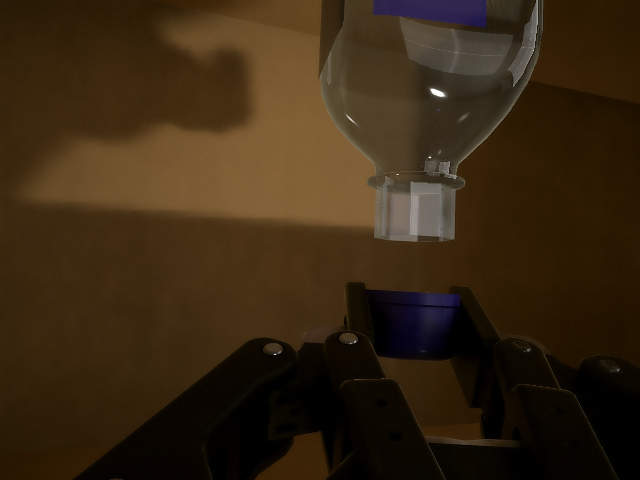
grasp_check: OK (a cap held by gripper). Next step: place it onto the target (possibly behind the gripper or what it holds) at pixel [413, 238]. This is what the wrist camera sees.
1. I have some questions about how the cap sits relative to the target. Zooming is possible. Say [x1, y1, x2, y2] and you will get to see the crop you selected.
[320, 230, 500, 410]
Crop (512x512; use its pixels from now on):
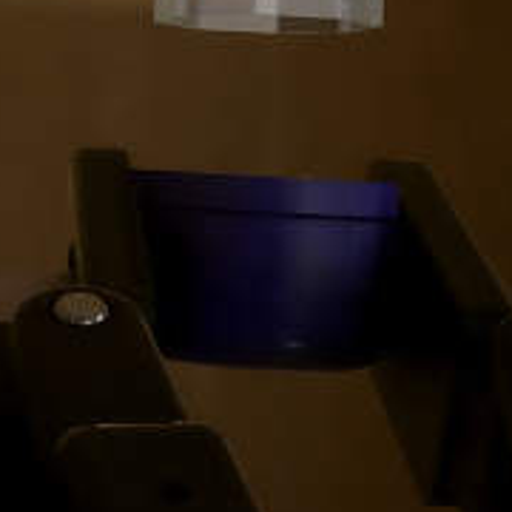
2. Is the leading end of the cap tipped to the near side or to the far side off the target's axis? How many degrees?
far side, 1 degree
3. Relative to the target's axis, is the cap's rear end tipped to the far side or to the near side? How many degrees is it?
near side, 1 degree
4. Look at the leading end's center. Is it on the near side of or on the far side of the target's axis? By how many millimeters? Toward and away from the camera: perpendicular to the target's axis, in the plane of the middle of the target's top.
Can't tell exactly from this view: somewhere between 13 mm to the near side and 3 mm to the far side. I'd look again from closer, or from another side.
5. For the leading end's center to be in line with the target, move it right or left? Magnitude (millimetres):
0 mm
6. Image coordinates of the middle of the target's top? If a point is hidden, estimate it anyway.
(265, 24)
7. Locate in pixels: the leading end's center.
(257, 175)
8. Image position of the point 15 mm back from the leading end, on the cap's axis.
(251, 311)
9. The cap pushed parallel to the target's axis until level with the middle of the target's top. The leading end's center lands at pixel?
(261, 22)
